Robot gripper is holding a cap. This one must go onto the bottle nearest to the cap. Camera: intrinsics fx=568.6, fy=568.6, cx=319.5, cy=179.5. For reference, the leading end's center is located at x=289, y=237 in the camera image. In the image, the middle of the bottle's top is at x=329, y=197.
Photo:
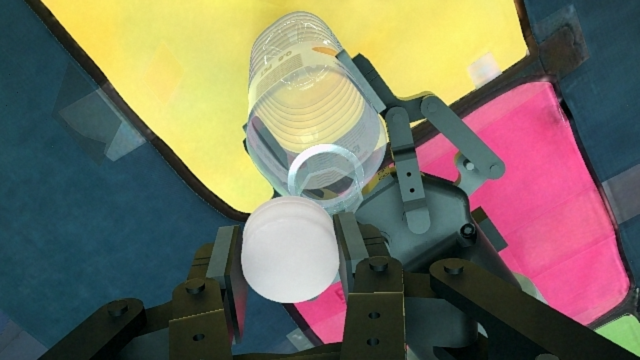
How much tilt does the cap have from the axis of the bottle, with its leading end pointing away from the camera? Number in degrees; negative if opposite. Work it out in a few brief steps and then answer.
Leading end at x=289, y=237
10 mm back along its center line: x=290, y=252
If it were straight, that would be at x=291, y=254
The difference has a component of 1.9 px towards the camera
At about 2.53 px/mm, that's 1.9 / 2.53 = 0.8 mm
Its tail end leans asin(0.8 / 10) = 5° that way, so its leading end points away from the camera
Final answer: 5
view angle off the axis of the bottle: 29°
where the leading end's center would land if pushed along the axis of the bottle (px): x=285, y=200
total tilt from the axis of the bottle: 4°
